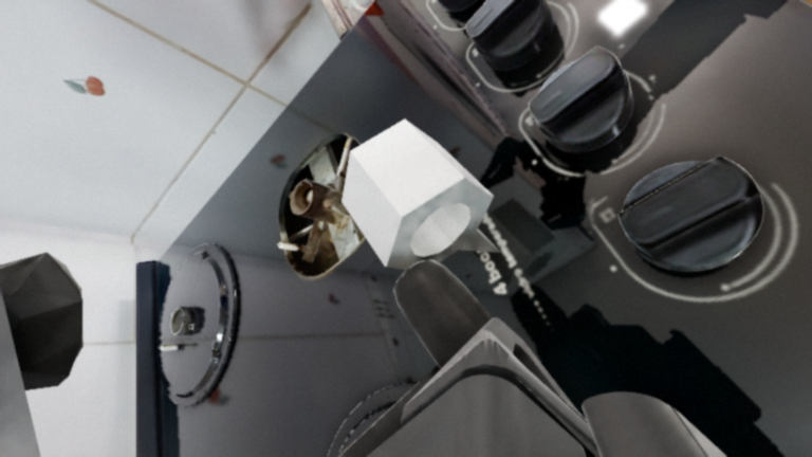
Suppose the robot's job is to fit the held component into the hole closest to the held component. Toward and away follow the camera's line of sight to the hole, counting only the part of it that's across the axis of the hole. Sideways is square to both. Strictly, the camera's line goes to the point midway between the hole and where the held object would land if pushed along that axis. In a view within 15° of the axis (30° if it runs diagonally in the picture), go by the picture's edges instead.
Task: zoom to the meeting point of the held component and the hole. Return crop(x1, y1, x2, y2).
crop(300, 140, 520, 360)
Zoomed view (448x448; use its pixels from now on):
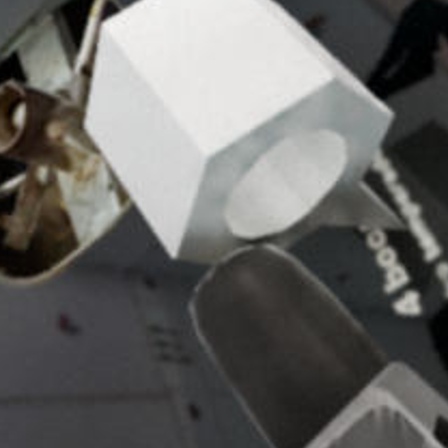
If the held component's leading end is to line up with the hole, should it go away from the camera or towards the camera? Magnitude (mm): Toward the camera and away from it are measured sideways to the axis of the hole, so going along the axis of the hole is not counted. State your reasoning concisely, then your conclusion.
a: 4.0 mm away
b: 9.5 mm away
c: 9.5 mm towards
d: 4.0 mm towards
Leading end at (225, 268), hole at (287, 186)
Gap along the axis ≈ 3.9 mm
Pushed straight in, it lands at (215, 254)
Its miss has a component of 9.7 px away from the camera
Scale that way ≈ 2.44 px/mm
Offset = 9.7 / 2.44 = 4.0 mm
Final answer: d
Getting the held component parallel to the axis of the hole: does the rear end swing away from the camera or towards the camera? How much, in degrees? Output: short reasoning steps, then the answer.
If it were straight, the held component would be seen about 63° from end-on
It's seen about 73° from end-on
Its rear end leans 73 - 63 = 10° away from the camera, so its leading end points towards the camera
Final answer: 10 degrees towards
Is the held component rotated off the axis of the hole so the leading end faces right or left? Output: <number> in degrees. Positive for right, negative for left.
-1
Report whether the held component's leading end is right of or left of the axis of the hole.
left
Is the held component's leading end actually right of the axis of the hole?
no
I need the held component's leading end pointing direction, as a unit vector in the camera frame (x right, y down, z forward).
[-0.59, -0.71, 0.38]
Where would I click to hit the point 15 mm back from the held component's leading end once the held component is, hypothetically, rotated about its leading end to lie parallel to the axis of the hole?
(266, 326)
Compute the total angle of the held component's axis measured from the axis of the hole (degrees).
11
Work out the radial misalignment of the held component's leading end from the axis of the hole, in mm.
20.2
